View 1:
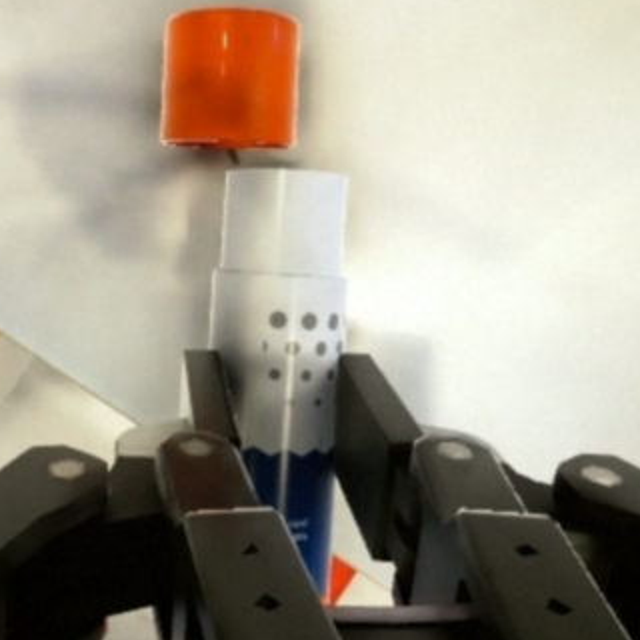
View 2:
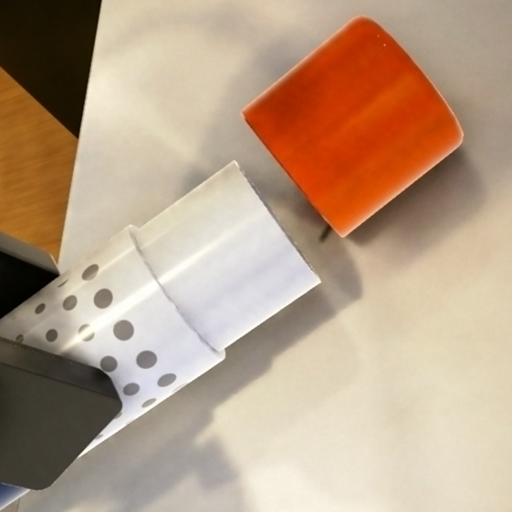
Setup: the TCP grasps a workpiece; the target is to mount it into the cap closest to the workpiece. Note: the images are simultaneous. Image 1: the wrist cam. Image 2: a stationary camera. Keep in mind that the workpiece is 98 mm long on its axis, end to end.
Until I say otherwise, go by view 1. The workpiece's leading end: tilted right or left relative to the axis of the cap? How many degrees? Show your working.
Leading end at (286, 175)
50 mm back along its center line: (271, 427)
If it were straight, that would be at (274, 424)
The difference has a component of 3.3 px left
At about 5.04 px/mm, that's 3.3 / 5.04 = 0.7 mm
Its back end leans asin(0.7 / 50) = 1° that way, so its leading end points right
Final answer: right, 1 deg
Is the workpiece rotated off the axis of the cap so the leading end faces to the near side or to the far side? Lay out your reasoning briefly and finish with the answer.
If it were straight, the workpiece would be seen about 89° from end-on
It's seen about 85° from end-on
Its back end leans 89 - 85 = 4° to the near side, so its leading end points to the far side
Final answer: far side
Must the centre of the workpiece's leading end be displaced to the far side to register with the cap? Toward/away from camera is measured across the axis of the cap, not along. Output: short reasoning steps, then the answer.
View 1: leading end at (286, 175), cap at (227, 145)
View 2: leading end at (277, 220), cap at (290, 174)
Let g be the gap along the axis, d the offset away from view 1's camera, and s the offset to the right in view 1
s ≈ 12.0 mm
In view 1 it looks 5.5 mm out along the axis: 1.0 g + 0.05 d = 5.5
In view 2 it looks 4.3 mm across the axis (down is positive): 0.78 d + 0.63 s = 4.3
Solving: g = 5.7 mm, d = -4.2 mm
Final answer: yes
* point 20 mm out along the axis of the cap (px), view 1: (223, 244)
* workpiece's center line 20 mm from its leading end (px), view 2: (174, 293)
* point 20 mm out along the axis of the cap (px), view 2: (197, 250)
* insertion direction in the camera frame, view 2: [0.75, -0.61, -0.27]
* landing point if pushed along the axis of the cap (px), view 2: (306, 197)
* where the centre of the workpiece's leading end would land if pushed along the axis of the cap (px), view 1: (287, 145)
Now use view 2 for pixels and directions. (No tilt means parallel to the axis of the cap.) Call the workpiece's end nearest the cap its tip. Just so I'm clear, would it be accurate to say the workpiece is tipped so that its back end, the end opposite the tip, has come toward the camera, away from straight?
Yes
